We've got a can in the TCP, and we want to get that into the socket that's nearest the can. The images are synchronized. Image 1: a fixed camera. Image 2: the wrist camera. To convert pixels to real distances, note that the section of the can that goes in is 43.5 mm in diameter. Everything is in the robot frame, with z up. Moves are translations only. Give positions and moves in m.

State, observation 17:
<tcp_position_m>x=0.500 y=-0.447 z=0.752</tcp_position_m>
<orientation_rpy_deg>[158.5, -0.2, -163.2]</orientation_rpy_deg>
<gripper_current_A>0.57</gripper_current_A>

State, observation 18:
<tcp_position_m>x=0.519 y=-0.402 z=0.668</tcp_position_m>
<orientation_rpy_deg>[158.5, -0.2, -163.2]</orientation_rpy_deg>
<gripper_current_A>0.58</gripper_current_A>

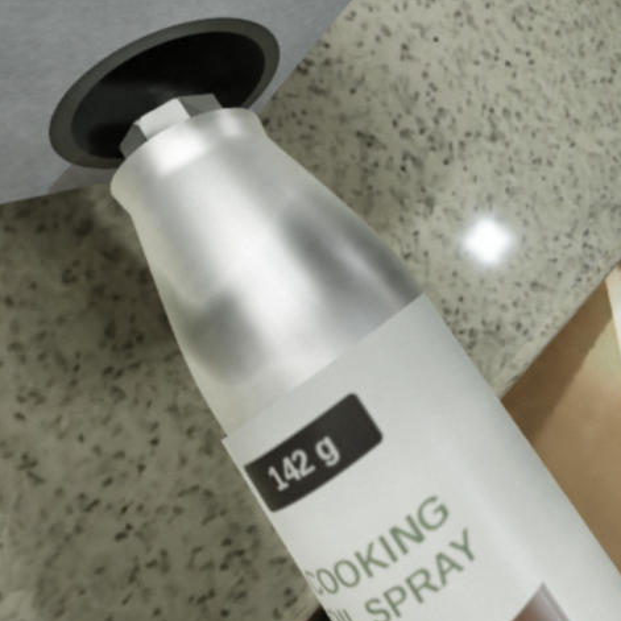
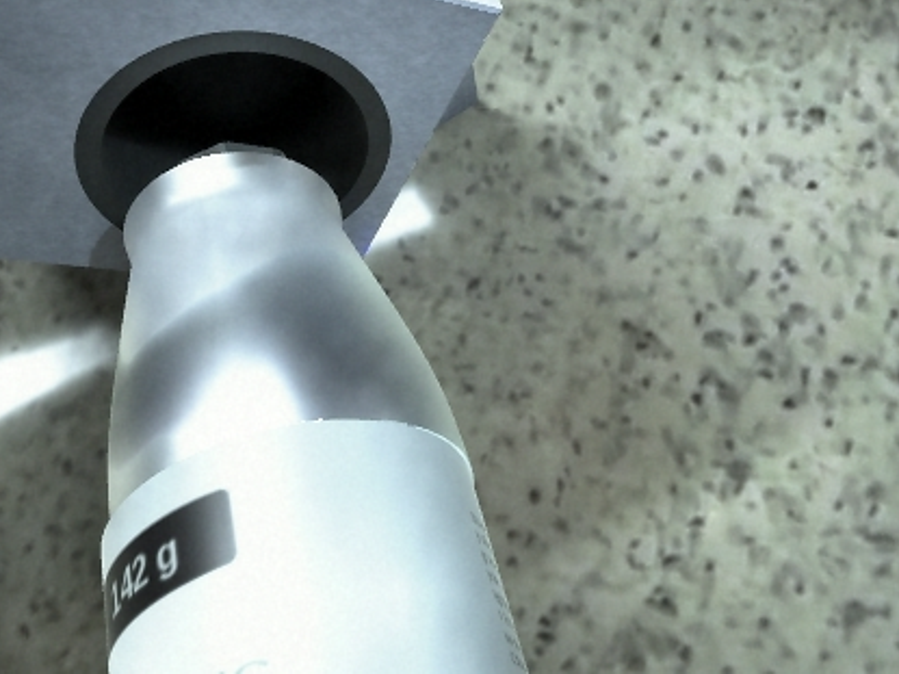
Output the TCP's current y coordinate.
-0.402 m
